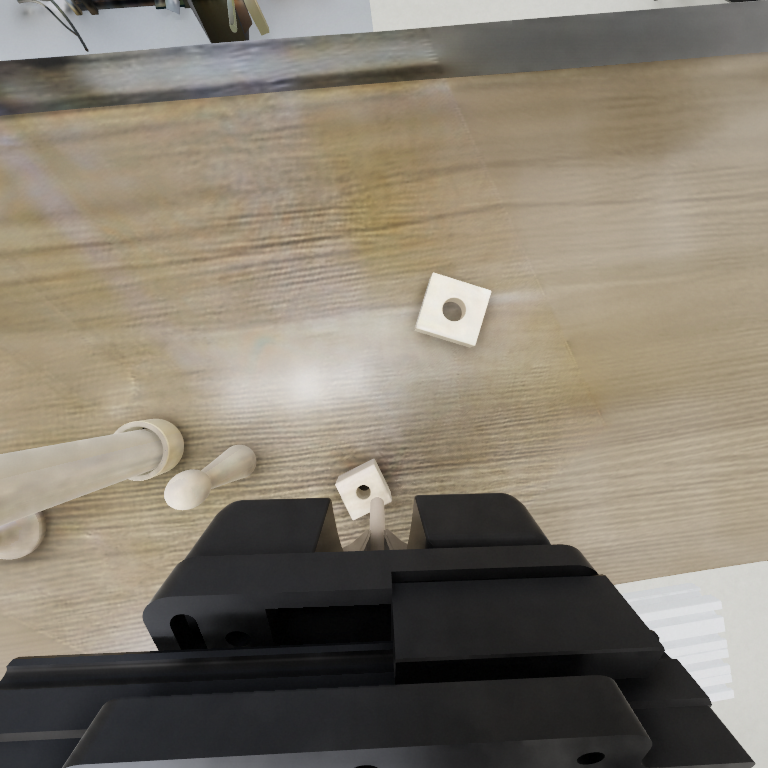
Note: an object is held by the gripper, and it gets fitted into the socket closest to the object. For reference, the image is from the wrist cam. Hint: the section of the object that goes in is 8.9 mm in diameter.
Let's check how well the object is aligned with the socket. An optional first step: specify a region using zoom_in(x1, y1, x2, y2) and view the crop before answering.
zoom_in(320, 480, 420, 580)
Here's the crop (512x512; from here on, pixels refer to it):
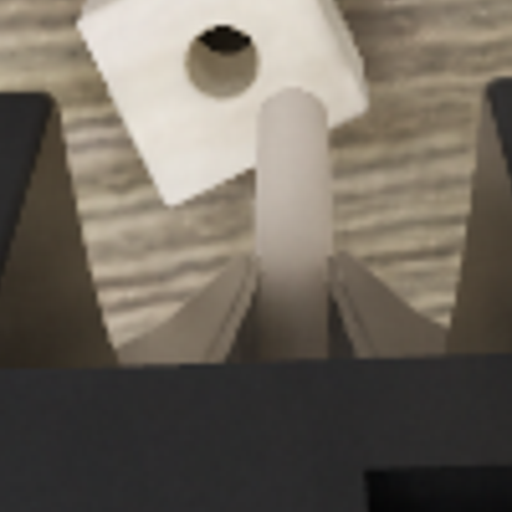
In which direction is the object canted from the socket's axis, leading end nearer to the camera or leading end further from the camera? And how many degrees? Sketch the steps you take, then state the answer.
If it were straight, the object would be seen about 24° from end-on
It's seen about 46° from end-on
Its back end leans 46 - 24 = 22° further from the camera, so its leading end points nearer to the camera
Final answer: Nearer, 22°
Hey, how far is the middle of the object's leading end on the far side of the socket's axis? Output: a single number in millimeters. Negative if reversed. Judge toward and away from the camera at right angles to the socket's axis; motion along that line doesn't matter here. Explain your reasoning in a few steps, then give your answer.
Leading end at (292, 113), socket at (222, 63)
Gap along the axis ≈ 11.1 mm
Pushed straight in, it lands at (292, 75)
Its miss has a component of 9.8 px further from the camera
Scale that way ≈ 7.5 px/mm
Offset = 9.8 / 7.5 = 1.3 mm
Final answer: 1.3
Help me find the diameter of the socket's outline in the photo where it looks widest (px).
74 px
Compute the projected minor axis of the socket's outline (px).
71 px
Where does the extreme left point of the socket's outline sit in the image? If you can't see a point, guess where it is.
(185, 62)
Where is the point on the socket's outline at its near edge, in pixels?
(224, 26)
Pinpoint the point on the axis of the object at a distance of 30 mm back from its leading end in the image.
(292, 341)
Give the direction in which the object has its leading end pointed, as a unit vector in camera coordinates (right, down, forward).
[-0.02, -0.36, 0.93]
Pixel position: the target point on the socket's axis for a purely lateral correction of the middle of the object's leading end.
(218, 100)
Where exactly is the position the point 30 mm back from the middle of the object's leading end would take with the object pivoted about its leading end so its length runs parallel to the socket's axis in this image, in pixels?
(294, 246)
